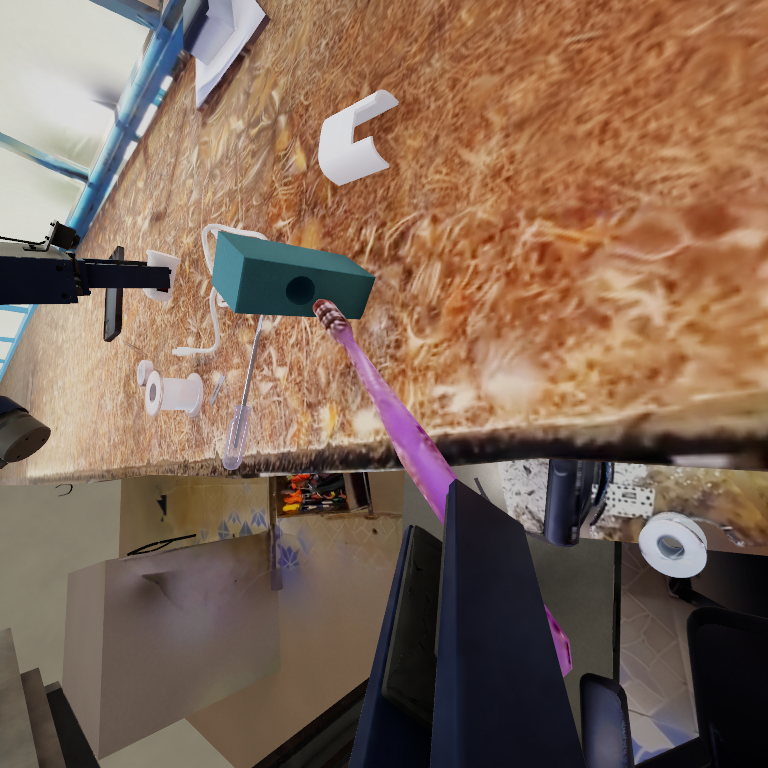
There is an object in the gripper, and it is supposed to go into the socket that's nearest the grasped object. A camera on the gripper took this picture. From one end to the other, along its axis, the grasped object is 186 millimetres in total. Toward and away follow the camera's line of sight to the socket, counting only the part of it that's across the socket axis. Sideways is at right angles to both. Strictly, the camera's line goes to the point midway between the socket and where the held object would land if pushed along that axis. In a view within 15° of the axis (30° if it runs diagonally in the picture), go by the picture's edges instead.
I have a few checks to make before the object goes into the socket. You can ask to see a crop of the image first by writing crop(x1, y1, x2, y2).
crop(250, 250, 380, 380)
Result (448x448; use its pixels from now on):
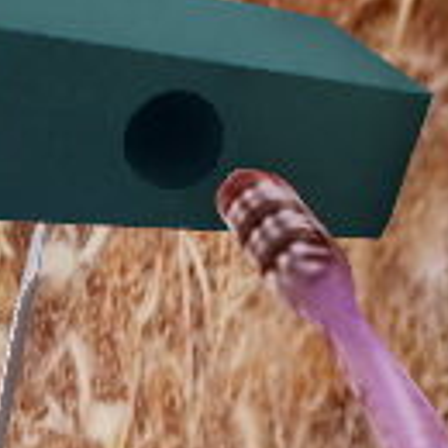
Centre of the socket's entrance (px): [175, 142]
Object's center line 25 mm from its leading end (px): [303, 272]
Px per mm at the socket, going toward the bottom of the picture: 5.9
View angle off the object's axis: 38 degrees
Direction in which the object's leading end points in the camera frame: [-0.46, -0.66, 0.60]
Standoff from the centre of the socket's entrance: 17 mm
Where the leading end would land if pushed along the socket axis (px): [198, 143]
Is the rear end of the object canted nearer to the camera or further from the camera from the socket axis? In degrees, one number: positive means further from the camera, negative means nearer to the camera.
-3
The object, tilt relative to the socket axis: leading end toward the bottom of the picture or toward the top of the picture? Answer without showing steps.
Up
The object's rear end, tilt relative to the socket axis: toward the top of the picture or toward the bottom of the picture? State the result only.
Down
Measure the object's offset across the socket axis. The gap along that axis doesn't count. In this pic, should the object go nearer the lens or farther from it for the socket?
Nearer
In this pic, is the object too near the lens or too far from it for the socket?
Too far
